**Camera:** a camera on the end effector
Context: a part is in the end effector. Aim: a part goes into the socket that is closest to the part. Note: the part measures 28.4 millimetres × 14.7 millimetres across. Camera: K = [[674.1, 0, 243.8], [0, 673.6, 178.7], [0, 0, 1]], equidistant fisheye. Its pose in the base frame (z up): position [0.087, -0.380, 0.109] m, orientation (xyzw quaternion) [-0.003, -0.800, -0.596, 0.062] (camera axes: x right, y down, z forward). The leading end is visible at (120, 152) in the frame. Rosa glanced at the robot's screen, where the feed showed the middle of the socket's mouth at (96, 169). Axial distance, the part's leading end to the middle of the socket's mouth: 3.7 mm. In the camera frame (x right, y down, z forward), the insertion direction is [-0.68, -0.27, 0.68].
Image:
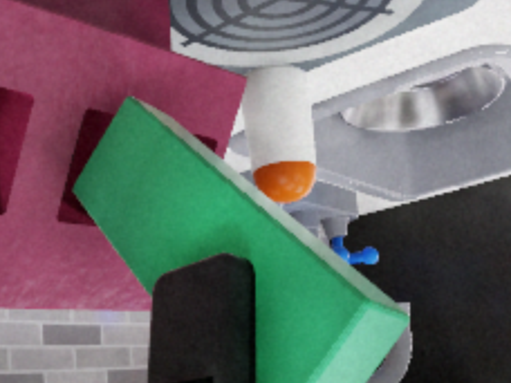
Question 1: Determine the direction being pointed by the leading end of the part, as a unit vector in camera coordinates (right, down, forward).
[-0.52, -0.43, 0.73]
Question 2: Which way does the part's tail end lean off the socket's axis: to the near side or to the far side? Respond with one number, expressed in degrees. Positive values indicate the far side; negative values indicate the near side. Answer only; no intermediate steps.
-5
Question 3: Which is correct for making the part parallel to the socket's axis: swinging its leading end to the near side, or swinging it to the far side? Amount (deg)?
Near side, 5 degrees
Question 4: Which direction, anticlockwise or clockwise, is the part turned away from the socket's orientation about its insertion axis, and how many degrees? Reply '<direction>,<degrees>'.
clockwise,11
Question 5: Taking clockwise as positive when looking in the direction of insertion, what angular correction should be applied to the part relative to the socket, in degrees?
-11°
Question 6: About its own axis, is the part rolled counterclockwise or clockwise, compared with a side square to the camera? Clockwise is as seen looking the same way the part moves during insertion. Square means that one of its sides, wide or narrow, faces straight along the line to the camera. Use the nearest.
Counterclockwise
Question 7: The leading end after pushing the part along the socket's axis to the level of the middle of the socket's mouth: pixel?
(112, 148)
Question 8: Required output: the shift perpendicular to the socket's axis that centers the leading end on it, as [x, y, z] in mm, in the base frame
[4.4, 0.2, 5.2]
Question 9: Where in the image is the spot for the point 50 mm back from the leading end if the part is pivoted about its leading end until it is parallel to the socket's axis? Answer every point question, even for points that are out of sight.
(257, 211)
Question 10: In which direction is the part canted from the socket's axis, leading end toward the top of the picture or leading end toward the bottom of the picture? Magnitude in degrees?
Up, 13 degrees
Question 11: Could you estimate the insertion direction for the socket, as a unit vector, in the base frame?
[0.59, 0.62, -0.52]
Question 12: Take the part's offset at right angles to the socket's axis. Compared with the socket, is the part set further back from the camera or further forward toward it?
Further back
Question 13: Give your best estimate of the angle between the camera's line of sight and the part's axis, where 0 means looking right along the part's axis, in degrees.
34 degrees
